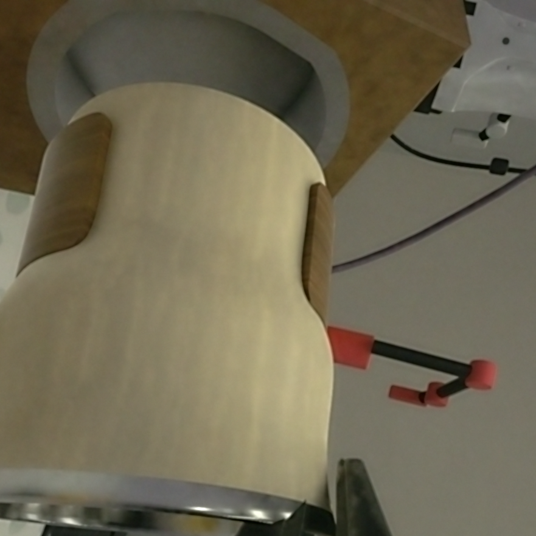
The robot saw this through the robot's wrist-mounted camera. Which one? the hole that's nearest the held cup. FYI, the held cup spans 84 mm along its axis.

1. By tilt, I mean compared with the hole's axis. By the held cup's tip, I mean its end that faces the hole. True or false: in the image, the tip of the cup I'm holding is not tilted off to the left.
True
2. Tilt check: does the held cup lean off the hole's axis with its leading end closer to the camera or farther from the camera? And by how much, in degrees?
0°
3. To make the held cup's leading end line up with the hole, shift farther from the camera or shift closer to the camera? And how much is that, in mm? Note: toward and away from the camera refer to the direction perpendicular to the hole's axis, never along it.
farther, 5.0 mm
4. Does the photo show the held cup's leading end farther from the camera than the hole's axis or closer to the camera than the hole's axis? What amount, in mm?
closer, 5.0 mm
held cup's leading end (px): [198, 184]
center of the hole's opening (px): [196, 123]
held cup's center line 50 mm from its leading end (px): [170, 371]
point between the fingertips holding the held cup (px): [318, 449]
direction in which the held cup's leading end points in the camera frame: [0.07, -0.95, 0.31]
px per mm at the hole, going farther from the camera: 2.7
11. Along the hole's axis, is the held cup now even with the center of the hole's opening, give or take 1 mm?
no
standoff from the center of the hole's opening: 23.1 mm
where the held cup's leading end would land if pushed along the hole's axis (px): [197, 109]
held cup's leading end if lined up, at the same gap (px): [198, 196]
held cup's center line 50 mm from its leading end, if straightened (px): [203, 373]
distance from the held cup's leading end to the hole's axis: 5.0 mm
